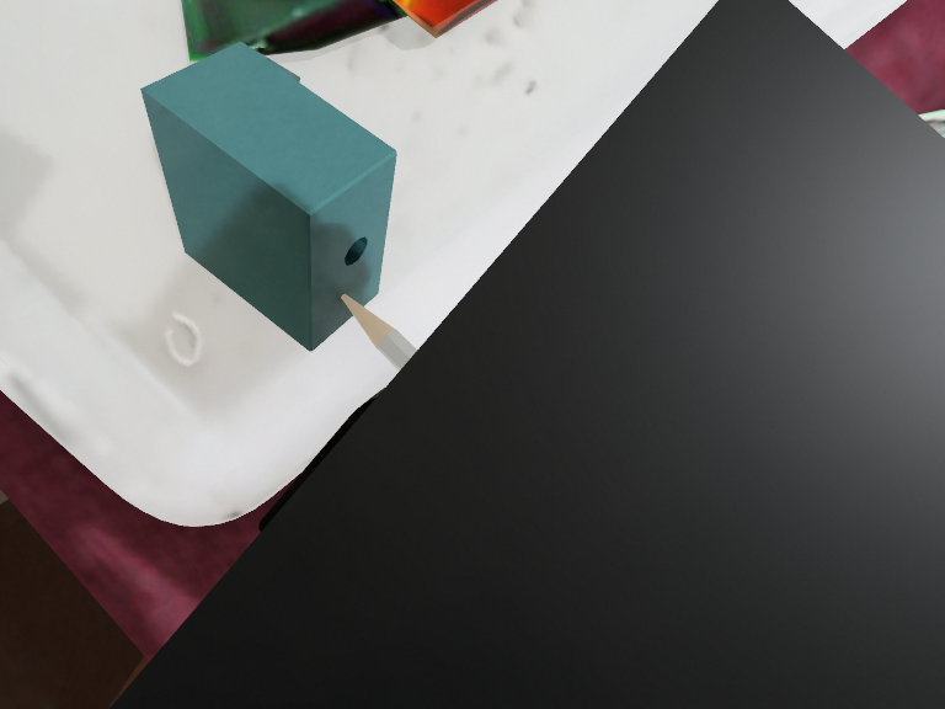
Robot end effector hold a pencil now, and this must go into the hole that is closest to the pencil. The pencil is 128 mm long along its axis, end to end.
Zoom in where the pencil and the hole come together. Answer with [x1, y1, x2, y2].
[280, 200, 440, 360]
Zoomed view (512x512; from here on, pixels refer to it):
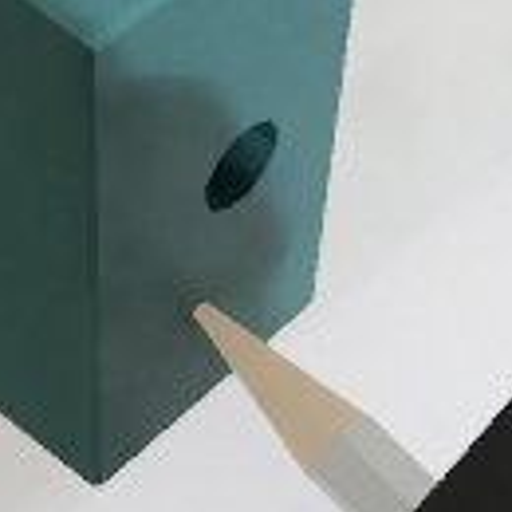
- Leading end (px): x=200, y=308
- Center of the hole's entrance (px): x=242, y=166
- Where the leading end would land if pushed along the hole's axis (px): x=198, y=307
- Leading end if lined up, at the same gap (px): x=244, y=167
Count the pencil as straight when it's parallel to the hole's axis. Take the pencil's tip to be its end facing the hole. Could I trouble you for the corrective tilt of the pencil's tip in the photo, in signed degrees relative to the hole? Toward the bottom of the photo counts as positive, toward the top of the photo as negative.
+7.0°
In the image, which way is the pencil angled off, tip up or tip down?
Tip up
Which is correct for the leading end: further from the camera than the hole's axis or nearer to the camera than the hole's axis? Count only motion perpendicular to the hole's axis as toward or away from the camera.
Further
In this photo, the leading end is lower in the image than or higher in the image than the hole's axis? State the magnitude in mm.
9 mm lower
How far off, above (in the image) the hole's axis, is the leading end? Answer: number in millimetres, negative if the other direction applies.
-9
